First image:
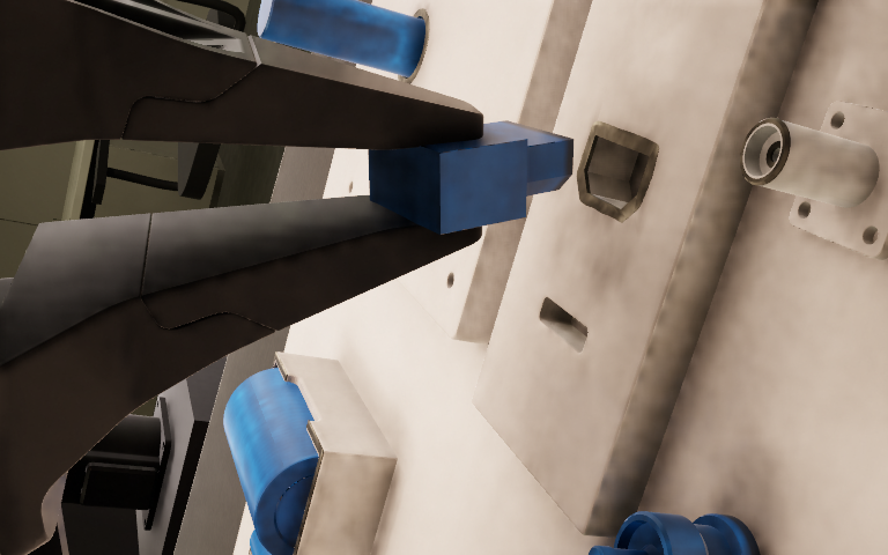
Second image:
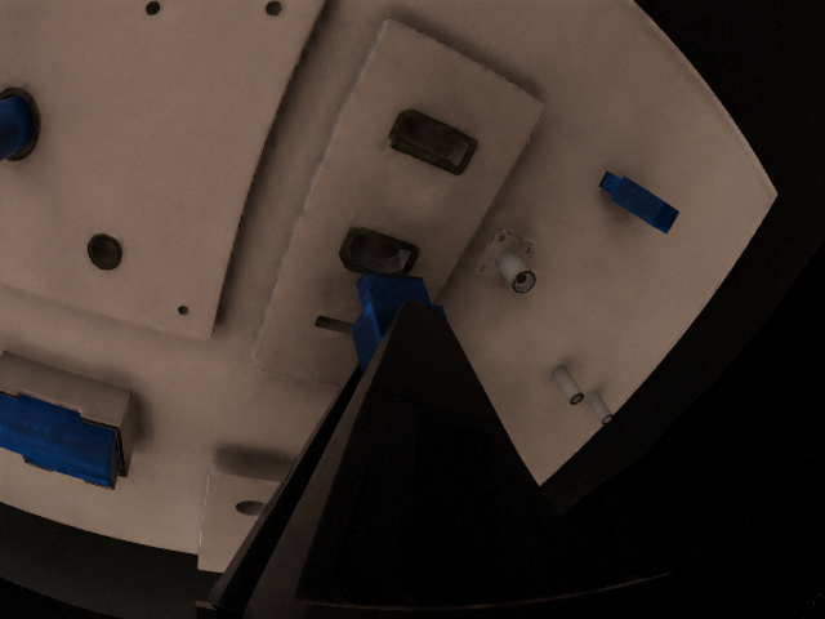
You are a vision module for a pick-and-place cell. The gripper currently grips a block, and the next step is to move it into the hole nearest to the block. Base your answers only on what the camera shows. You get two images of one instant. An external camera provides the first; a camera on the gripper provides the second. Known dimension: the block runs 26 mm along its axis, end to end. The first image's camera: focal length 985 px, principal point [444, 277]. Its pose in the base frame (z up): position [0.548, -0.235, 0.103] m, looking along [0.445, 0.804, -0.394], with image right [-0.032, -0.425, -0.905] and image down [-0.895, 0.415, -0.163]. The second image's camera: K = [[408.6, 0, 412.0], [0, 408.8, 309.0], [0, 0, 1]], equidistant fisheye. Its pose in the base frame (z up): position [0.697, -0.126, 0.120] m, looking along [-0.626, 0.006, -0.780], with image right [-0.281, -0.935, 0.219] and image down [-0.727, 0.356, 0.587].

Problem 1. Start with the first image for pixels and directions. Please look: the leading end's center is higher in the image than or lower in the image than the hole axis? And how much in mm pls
Lower, 0.2 mm
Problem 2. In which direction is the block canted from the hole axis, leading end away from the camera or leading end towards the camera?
Away
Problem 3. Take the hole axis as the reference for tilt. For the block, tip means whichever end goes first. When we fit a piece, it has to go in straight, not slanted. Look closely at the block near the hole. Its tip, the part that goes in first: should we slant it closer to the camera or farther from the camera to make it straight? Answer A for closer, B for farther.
A
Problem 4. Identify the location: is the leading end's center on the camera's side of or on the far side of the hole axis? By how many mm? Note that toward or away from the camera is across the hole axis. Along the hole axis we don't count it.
Camera's side, 0.4 mm
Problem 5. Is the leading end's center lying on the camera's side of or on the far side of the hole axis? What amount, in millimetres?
Camera's side, 0.4 mm
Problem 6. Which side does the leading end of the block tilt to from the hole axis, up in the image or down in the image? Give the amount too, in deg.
Up, 18.2 degrees
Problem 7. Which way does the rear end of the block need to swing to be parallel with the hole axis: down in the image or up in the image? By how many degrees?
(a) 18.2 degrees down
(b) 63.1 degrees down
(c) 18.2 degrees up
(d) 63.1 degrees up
c
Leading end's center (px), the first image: [538, 156]
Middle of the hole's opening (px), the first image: [612, 173]
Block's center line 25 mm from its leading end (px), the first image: [405, 178]
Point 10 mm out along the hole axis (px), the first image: [561, 160]
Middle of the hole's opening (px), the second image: [377, 257]
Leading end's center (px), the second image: [387, 284]
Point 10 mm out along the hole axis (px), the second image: [383, 274]
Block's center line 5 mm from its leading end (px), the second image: [391, 299]
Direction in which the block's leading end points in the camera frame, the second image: [-0.28, -0.83, 0.49]
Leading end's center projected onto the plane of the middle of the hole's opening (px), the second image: [378, 257]
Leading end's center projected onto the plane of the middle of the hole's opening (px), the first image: [613, 174]
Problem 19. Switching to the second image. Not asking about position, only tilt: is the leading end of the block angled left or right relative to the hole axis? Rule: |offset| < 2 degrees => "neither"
neither
